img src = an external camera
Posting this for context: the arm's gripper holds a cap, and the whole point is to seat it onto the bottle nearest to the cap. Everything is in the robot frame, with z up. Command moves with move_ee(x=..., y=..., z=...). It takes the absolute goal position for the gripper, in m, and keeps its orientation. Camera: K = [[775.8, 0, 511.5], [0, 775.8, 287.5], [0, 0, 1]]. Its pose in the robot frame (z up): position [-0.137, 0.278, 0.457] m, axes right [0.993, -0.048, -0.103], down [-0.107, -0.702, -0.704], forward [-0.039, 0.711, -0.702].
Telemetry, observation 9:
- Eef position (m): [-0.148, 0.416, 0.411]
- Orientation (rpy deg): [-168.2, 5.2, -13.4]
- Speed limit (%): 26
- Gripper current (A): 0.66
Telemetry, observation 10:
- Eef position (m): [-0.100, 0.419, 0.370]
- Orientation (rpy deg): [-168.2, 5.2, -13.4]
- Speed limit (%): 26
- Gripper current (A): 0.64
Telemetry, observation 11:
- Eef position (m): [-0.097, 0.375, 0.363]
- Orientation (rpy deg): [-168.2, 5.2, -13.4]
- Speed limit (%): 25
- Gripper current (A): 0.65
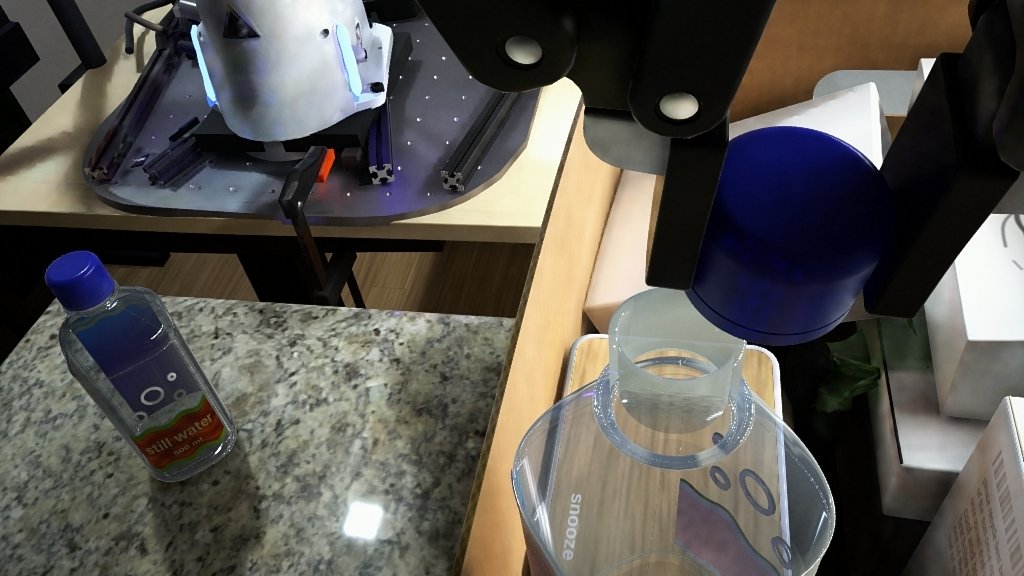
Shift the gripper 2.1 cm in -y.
move_ee(x=-0.097, y=0.354, z=0.363)
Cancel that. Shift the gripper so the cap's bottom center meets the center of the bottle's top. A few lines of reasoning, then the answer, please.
Now at [-0.097, 0.375, 0.363]
Move by [-0.015, -0.002, -0.013]
x: -0.097 - 0.015 = -0.112
y: 0.375 - 0.002 = 0.373
z: 0.363 - 0.013 = 0.350
=> move_ee(x=-0.112, y=0.373, z=0.350)
